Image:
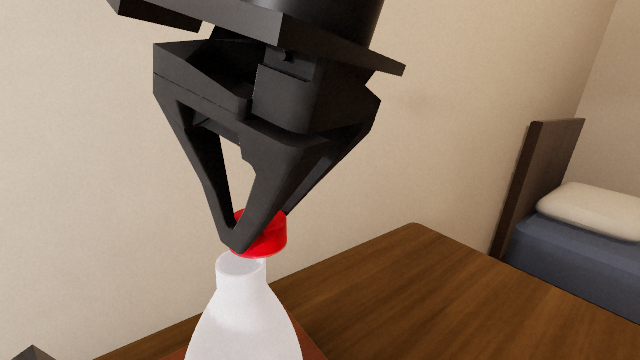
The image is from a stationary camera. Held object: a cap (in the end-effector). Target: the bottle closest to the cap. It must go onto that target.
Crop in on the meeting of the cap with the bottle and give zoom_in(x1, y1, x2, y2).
zoom_in(190, 170, 320, 300)
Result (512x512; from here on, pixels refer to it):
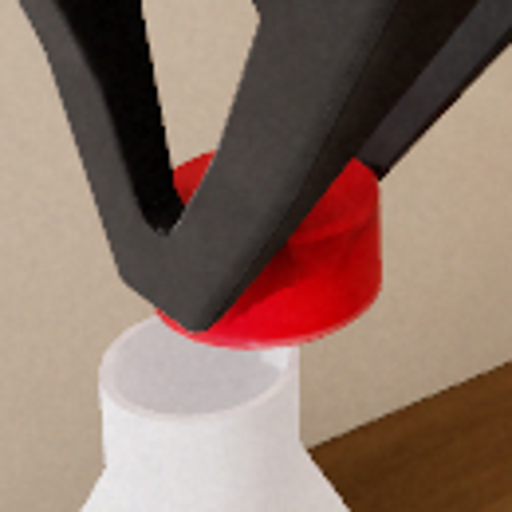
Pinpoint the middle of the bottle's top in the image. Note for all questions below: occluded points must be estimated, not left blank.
[201, 357]
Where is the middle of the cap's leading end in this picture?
[269, 285]
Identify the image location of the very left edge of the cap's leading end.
[152, 296]
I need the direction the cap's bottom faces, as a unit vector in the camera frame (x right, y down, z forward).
[-0.04, 0.95, 0.32]
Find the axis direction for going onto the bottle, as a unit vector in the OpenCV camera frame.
[-0.06, 0.94, 0.33]
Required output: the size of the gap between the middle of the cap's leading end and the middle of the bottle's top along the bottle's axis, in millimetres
2.7
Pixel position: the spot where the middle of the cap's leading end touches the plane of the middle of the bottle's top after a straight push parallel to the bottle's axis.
[269, 301]
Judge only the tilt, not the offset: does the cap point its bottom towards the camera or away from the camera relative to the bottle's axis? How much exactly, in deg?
0.8 degrees towards
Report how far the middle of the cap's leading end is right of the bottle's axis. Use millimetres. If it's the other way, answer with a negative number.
9.0
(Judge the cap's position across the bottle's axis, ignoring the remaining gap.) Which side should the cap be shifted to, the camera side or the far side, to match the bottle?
The camera side, 11.3 mm.
